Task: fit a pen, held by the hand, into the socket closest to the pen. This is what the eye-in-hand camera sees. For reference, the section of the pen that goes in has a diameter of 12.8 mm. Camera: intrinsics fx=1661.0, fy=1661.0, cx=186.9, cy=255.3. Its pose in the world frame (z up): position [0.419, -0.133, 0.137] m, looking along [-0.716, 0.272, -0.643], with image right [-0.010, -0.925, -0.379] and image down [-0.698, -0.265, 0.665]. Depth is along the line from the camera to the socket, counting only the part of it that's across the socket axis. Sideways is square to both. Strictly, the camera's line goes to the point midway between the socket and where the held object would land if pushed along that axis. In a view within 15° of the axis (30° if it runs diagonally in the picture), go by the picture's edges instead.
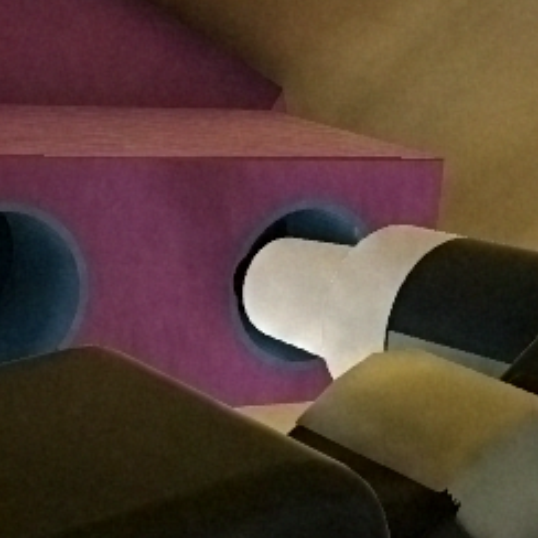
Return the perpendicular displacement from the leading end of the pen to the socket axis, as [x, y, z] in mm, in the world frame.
[-6.1, -8.6, -6.0]
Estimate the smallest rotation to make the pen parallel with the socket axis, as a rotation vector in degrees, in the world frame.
[-9, -3, 4]
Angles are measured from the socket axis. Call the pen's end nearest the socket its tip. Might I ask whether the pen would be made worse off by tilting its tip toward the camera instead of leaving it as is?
Yes
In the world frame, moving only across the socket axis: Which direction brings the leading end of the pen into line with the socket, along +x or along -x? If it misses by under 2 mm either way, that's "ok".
-x
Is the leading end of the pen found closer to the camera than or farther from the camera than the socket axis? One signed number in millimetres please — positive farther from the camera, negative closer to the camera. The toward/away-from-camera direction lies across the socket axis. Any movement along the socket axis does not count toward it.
-12.0
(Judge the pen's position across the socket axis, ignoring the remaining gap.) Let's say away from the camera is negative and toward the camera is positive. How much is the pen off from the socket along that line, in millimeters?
+12.0 mm
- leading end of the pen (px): [245, 276]
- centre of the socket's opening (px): [306, 285]
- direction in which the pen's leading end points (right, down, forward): [-0.60, -0.16, 0.79]
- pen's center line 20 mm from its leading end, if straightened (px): [344, 322]
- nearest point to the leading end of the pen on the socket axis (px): [336, 299]
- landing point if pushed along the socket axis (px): [217, 263]
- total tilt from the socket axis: 10 deg
